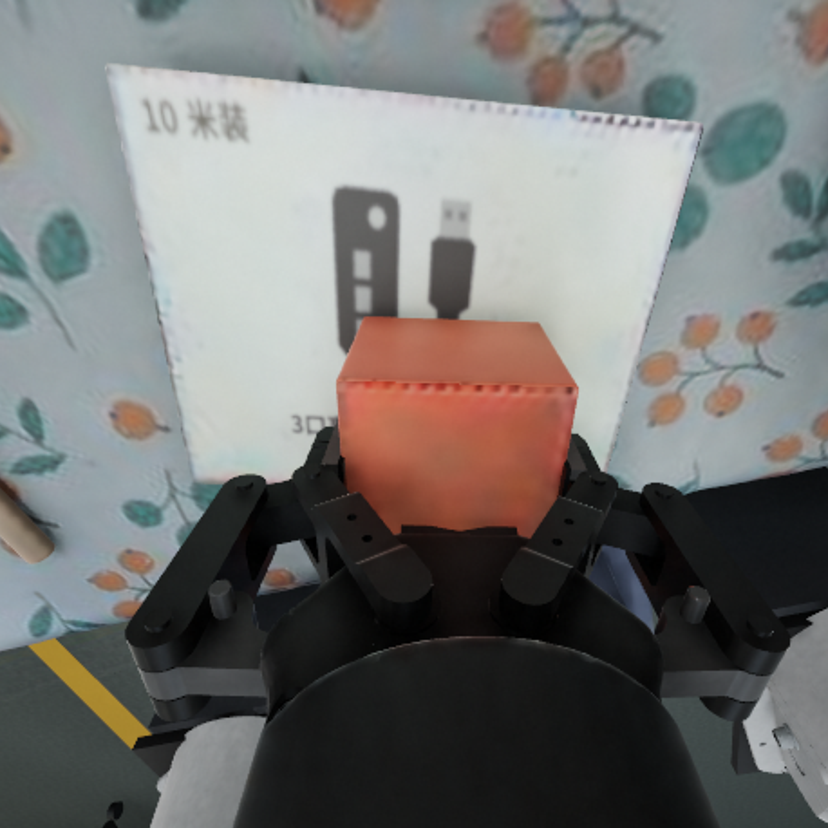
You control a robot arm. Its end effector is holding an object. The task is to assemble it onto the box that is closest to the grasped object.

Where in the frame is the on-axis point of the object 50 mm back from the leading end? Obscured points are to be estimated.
[452, 452]

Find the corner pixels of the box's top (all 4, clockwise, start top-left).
[100, 60], [706, 121], [598, 503], [190, 484]

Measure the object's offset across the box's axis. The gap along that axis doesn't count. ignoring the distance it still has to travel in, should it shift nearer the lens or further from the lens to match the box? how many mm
nearer the lens, 27.3 mm

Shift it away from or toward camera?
Toward

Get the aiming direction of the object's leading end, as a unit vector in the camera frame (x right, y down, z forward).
[-0.03, -0.49, 0.87]

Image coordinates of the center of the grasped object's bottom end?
[449, 394]

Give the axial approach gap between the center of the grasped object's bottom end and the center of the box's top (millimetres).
1.0 mm

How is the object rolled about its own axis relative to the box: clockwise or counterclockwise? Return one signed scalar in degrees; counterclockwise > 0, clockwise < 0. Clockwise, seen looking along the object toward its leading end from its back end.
2

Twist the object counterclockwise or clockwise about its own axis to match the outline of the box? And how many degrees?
clockwise, 2 degrees

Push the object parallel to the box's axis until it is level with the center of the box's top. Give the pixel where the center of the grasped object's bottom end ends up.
[449, 393]

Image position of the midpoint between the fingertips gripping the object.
[451, 437]

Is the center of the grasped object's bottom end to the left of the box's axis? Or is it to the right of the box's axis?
right

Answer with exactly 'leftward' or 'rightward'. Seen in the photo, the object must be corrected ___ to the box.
leftward

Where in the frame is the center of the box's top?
[406, 332]

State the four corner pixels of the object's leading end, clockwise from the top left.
[363, 315], [540, 321], [522, 460], [369, 457]
